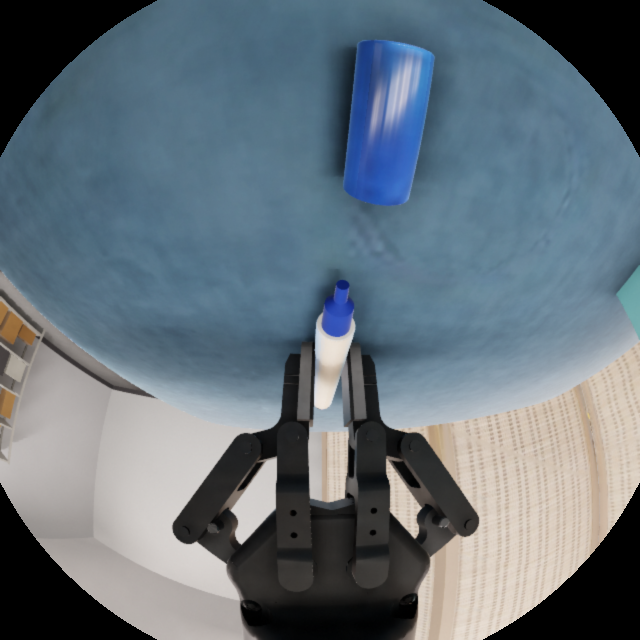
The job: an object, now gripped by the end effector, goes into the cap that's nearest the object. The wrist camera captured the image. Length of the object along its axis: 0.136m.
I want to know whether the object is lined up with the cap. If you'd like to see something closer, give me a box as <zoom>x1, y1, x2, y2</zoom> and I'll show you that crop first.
<zoom>240, 130, 450, 340</zoom>
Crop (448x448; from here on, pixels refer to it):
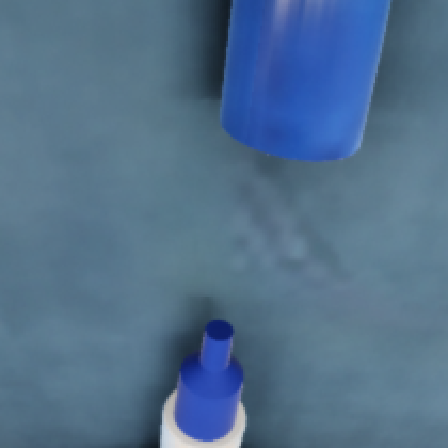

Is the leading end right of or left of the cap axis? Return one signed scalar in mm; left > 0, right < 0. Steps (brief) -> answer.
Leading end at (219, 330), cap at (290, 127)
Gap along the axis ≈ 31.9 mm
Pushed straight in, it lands at (246, 120)
Its miss has a component of 45.0 px left
Scale that way ≈ 10.1 px/mm
Offset = 45.0 / 10.1 = 4.5 mm
=> +4.5

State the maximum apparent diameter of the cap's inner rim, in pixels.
133

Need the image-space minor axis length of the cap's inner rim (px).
53

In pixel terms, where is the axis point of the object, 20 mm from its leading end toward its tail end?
(206, 408)

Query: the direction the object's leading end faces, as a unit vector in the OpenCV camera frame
[0.04, -0.55, -0.83]

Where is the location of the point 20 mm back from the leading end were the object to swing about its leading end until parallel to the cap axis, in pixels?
(208, 408)
